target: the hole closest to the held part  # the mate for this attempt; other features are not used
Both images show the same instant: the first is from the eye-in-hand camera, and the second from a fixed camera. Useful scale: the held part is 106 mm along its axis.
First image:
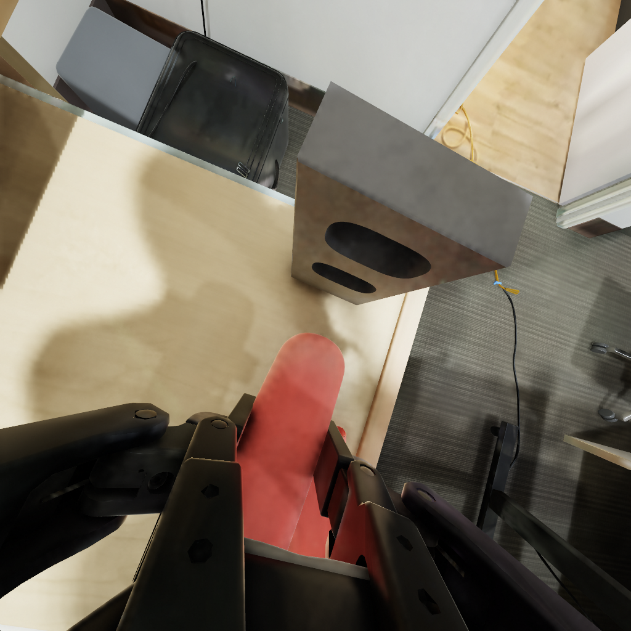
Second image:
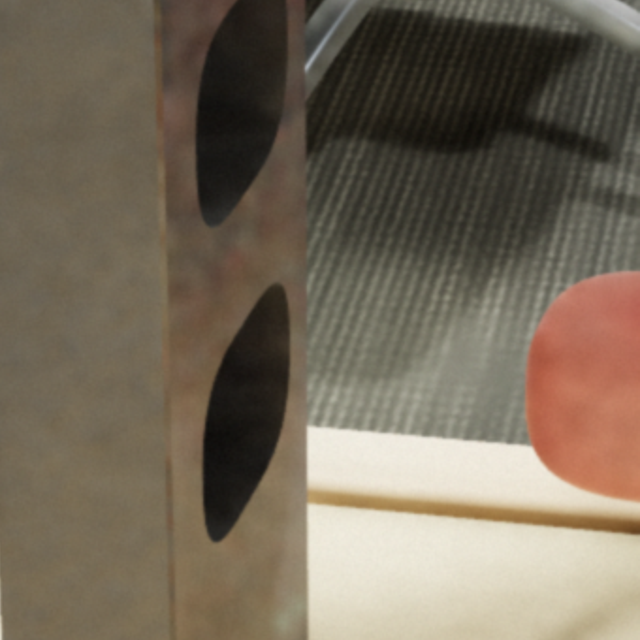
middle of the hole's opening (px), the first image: (343, 279)
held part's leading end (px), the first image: (321, 335)
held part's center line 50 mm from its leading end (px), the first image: (284, 430)
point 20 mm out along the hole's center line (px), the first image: (330, 310)
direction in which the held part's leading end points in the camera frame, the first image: [0.37, -0.93, 0.09]
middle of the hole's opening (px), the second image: (247, 410)
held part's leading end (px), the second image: (529, 371)
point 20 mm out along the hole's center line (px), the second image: (407, 429)
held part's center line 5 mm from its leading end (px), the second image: (571, 376)
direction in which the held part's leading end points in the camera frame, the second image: [-0.95, -0.11, 0.30]
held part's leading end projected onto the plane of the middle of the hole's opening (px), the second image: (244, 339)
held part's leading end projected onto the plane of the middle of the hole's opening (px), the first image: (346, 273)

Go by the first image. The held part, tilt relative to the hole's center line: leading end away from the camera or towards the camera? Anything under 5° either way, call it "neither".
neither

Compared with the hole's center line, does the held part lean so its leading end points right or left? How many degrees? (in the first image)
0°

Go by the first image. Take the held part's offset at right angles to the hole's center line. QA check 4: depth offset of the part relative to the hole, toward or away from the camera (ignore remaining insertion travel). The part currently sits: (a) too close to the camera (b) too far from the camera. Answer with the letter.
a

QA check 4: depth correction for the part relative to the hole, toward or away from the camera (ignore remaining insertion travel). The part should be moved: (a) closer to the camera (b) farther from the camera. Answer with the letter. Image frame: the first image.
b

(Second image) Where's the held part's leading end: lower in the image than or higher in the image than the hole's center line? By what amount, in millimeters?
higher, 8.5 mm

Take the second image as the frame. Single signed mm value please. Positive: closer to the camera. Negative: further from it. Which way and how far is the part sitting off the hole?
5.8

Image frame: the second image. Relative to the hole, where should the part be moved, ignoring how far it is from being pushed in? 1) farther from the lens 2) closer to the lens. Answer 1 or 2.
1
